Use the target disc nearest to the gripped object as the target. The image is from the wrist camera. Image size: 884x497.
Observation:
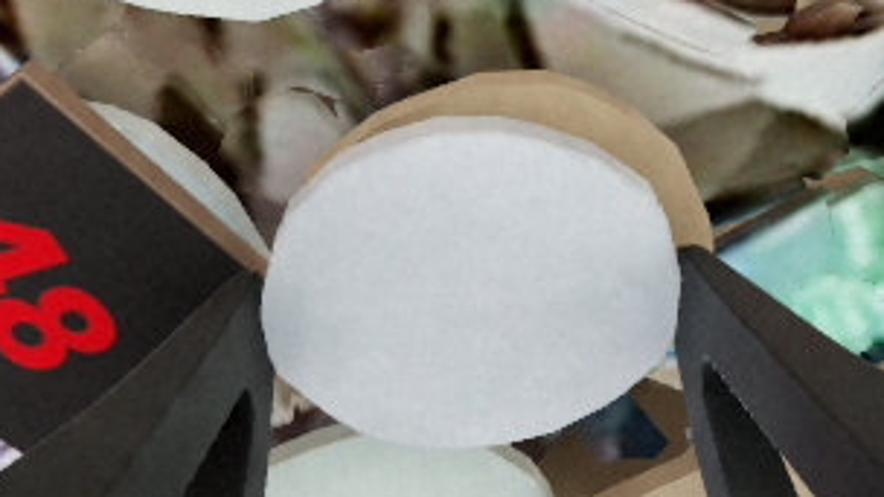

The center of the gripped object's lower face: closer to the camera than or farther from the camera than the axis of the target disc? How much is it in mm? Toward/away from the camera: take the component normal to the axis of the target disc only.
0 mm

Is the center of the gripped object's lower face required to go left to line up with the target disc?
no

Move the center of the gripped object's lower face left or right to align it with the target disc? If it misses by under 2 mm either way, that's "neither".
right

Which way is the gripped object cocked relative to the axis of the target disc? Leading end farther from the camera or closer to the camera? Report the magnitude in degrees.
0 degrees

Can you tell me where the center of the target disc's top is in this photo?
(495, 278)

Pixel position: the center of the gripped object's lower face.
(471, 294)

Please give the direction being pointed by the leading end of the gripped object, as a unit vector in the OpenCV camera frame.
[-0.05, -0.52, 0.85]

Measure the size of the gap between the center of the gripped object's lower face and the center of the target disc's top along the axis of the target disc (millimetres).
2

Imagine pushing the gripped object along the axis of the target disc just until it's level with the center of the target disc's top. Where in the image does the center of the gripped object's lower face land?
(470, 283)
